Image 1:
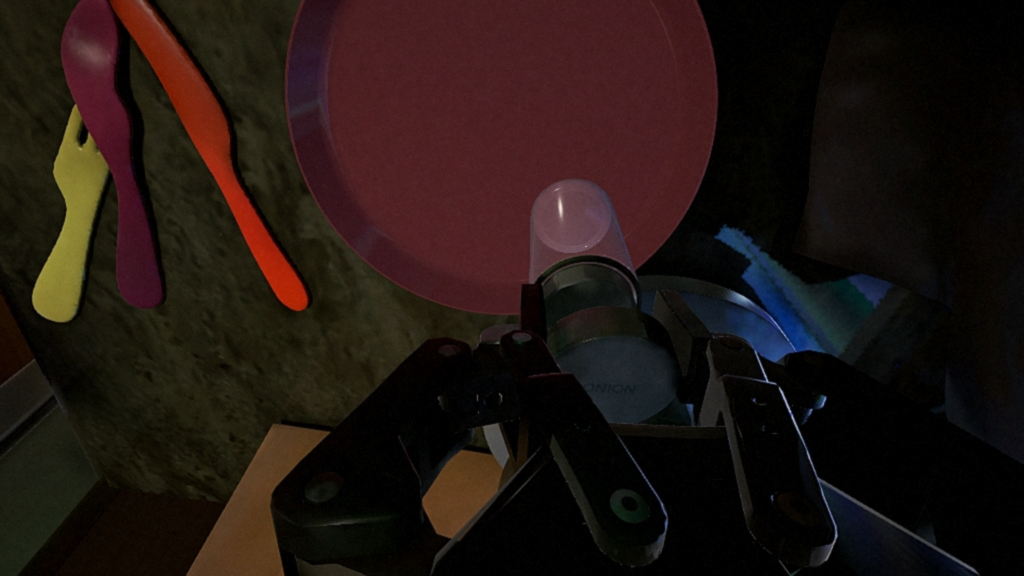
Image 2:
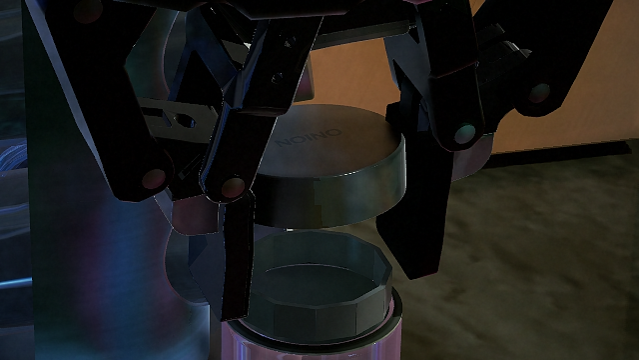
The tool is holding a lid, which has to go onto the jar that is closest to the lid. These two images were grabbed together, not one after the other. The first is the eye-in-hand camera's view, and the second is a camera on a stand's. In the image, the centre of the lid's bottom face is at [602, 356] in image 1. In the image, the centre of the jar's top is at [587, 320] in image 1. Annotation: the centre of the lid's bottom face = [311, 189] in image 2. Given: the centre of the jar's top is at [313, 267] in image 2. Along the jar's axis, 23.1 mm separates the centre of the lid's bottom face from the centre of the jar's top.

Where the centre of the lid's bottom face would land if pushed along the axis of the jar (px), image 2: [310, 276]
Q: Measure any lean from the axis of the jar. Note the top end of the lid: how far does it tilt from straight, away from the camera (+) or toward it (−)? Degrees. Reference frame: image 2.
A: 4°
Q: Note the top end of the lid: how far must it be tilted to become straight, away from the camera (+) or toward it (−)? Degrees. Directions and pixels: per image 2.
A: -4°
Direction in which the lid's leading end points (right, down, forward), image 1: [0.01, -0.63, 0.78]
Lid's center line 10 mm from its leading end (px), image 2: [309, 149]
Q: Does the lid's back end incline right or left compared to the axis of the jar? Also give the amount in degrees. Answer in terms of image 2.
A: Left, 4°
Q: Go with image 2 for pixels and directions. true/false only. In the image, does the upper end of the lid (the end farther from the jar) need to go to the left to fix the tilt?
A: false
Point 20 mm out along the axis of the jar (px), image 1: [592, 357]
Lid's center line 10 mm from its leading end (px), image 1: [607, 380]
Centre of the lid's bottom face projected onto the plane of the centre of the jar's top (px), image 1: [594, 313]
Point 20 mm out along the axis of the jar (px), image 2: [314, 192]
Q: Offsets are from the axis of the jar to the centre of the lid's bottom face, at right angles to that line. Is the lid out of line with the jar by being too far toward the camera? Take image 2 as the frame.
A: Yes
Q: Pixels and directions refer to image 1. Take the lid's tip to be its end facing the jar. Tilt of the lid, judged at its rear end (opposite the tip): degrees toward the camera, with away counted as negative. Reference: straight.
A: -5°
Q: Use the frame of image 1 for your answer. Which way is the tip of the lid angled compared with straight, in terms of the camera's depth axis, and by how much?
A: Toward the camera, 5°
